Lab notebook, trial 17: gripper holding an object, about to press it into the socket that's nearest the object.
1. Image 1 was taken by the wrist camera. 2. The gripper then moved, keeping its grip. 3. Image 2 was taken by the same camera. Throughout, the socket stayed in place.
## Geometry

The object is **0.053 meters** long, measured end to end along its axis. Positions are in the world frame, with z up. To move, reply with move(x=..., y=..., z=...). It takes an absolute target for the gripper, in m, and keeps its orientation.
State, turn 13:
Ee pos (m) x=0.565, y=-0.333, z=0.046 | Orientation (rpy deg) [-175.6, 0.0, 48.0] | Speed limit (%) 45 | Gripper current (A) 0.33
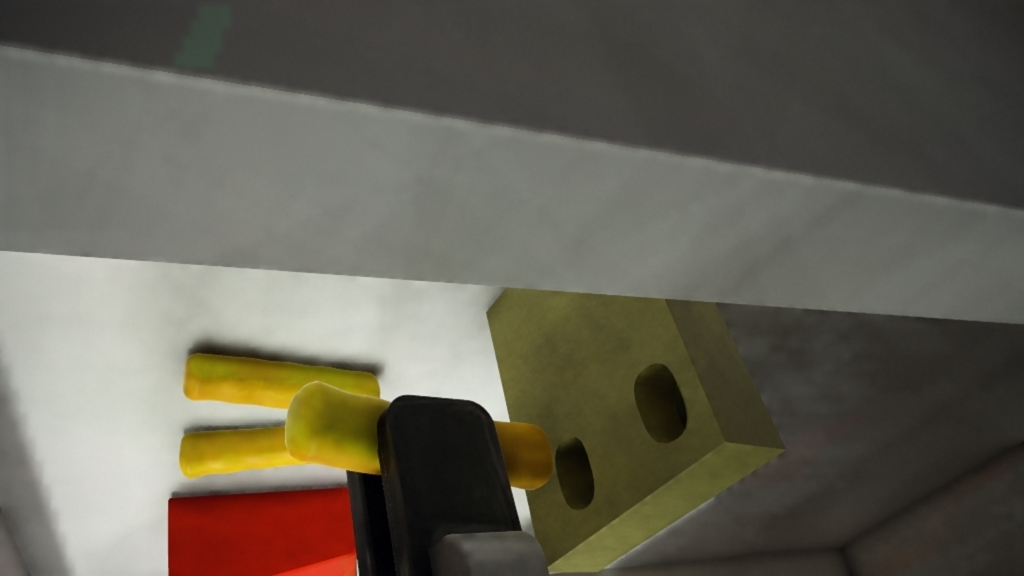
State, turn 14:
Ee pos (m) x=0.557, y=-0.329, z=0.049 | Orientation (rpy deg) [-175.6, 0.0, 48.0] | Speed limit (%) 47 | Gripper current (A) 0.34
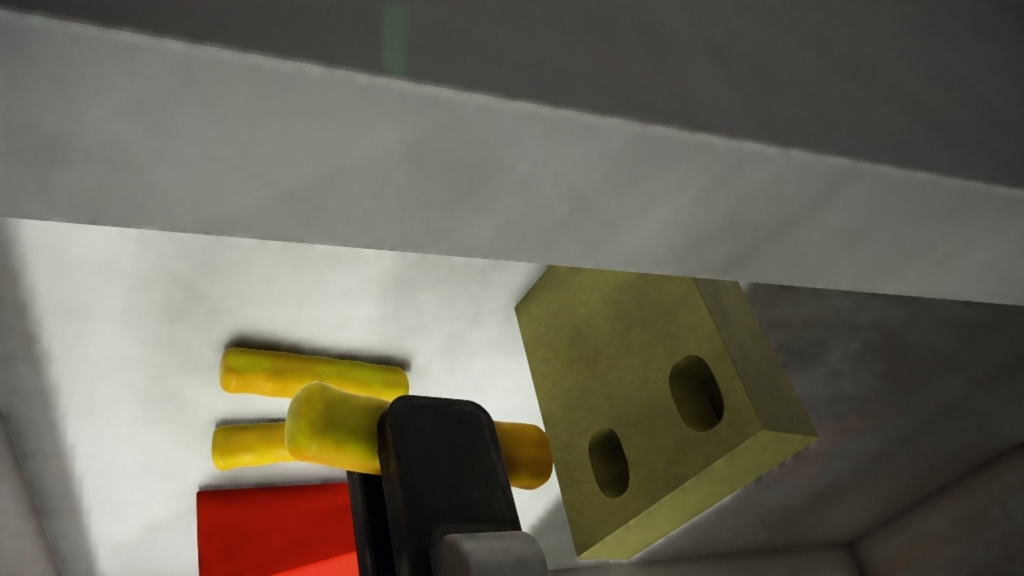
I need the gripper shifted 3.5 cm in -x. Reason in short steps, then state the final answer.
Now at x=0.557, y=-0.329, z=0.049
Move by x=-0.035, y=0.000, z=0.000
x: 0.557 - 0.035 = 0.522
y: -0.329 + 0.000 = -0.329
z: 0.049 + 0.000 = 0.049
Answer: move(x=0.522, y=-0.329, z=0.049)
